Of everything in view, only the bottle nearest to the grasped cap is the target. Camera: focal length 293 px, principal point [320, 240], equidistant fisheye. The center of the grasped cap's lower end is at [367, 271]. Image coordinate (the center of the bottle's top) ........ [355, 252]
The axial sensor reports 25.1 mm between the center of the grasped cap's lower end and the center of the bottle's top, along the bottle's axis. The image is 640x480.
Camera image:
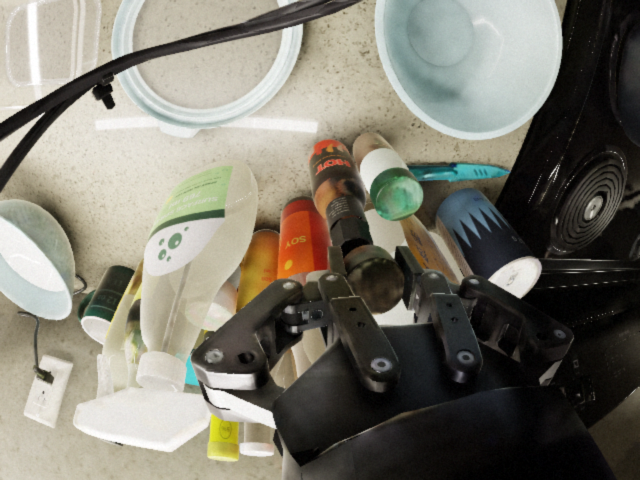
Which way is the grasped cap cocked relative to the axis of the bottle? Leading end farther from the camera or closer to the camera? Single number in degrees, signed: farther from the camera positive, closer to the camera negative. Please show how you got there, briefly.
If it were straight, the grasped cap would be seen about 48° from end-on
It's seen about 24° from end-on
Its back end leans 48 - 24 = 24° closer to the camera, so its leading end points farther from the camera
Final answer: +24
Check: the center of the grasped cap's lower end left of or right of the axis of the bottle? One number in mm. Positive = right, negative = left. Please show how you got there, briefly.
Leading end at [367, 271], bottle at [355, 252]
Gap along the axis ≈ 25.1 mm
Pushed straight on, it lands at [360, 244]
Its miss has a component of 6.7 px right
Scale that way ≈ 1.49 px/mm
Offset = 6.7 / 1.49 = 4.5 mm
Final answer: +4.5
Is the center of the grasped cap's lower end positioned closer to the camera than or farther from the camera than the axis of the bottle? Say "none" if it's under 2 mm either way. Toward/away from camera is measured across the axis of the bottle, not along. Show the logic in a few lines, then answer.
Leading end at [367, 271], bottle at [355, 252]
Gap along the axis ≈ 25.1 mm
Pushed straight on, it lands at [360, 244]
Its miss has a component of 6.3 px closer to the camera
Scale that way ≈ 1.08 px/mm
Offset = 6.3 / 1.08 = 5.8 mm
Final answer: closer
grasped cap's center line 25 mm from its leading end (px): [375, 289]
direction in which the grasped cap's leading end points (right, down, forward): [-0.01, -0.26, 0.96]
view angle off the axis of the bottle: 44°
